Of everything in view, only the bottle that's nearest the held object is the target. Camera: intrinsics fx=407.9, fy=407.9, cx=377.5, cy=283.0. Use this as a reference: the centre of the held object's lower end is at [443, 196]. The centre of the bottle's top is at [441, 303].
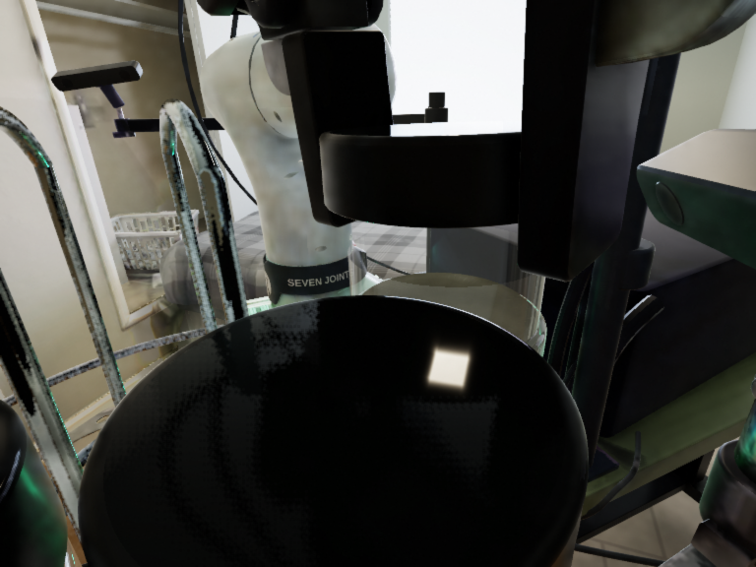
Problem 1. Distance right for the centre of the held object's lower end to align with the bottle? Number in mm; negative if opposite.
0
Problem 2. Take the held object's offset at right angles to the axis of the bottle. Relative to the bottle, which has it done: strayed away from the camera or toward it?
toward
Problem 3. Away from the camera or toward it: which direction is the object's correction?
Away from the camera.
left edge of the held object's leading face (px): [328, 197]
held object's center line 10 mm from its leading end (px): [444, 141]
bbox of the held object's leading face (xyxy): [324, 177, 572, 229]
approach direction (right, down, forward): [0.03, 0.92, 0.39]
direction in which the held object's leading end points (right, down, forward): [0.04, 0.92, 0.40]
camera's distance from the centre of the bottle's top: 9.1 cm
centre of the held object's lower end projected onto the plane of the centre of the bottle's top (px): [440, 308]
